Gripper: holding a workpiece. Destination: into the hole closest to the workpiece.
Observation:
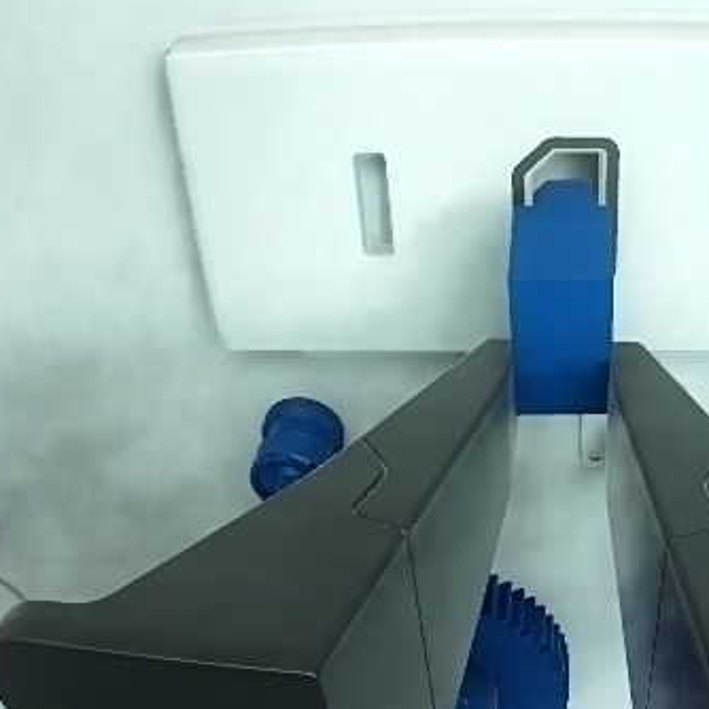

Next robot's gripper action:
Swing the workpiece's rear end 4° towards the camera, pivoting on its leading end. Shift the workpiece 1.8 mm towards the camera. Then push it straight in.

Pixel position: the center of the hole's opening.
[565, 213]

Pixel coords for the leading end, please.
[562, 230]

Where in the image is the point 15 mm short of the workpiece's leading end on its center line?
[562, 294]

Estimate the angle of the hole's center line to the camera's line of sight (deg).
28

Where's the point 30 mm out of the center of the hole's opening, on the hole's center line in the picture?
[564, 334]

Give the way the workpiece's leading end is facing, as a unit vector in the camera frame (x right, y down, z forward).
[0.03, -0.65, 0.76]

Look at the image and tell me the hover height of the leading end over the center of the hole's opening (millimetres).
1.8

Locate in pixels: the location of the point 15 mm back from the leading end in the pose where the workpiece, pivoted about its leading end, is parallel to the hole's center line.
[562, 287]

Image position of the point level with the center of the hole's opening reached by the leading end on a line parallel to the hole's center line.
[562, 224]
